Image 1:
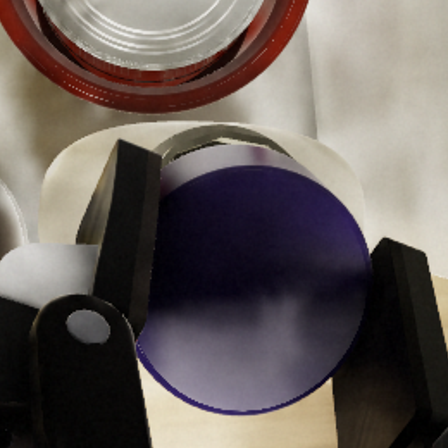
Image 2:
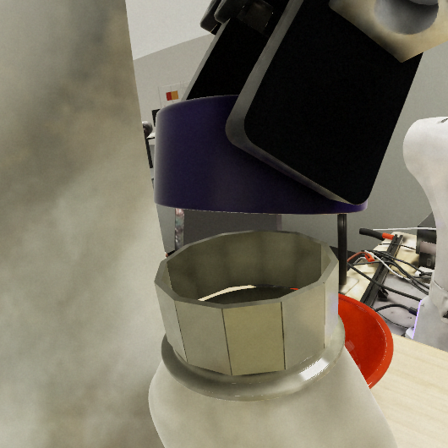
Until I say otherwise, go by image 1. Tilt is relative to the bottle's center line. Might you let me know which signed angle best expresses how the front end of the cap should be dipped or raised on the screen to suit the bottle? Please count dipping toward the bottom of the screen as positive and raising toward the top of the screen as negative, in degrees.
+12°
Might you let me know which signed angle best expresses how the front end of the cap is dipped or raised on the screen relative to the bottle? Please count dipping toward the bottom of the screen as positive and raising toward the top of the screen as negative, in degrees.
-12°
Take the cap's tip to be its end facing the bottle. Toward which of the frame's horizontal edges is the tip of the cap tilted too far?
Toward the top edge
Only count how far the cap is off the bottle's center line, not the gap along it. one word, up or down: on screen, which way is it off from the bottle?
down
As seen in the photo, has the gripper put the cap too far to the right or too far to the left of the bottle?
It has put it too far to the left.
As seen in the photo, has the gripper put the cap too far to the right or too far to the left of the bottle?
It has put it too far to the left.
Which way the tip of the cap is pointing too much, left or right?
It points too much to the left.
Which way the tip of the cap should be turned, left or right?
It should be turned to the right.
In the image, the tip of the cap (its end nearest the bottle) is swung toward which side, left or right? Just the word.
left
